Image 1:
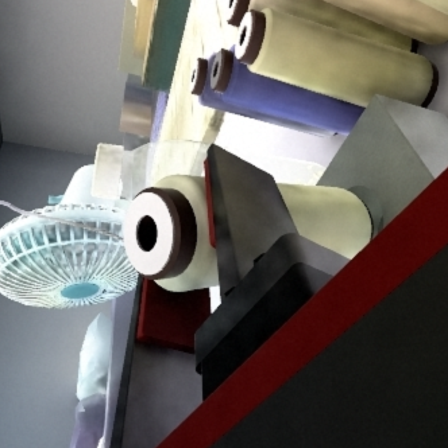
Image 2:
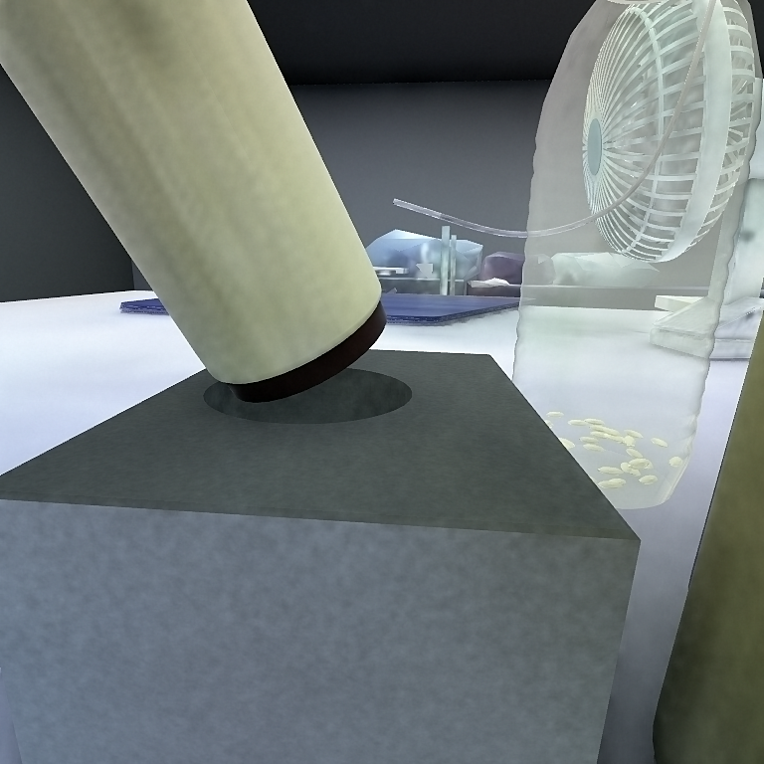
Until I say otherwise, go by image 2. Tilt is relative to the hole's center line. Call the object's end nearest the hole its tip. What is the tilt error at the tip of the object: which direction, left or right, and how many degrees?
Right, 26°

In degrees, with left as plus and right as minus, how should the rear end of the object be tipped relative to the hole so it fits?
-26°

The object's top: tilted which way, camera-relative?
Toward the camera.

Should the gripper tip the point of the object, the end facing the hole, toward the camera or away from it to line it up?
Toward the camera
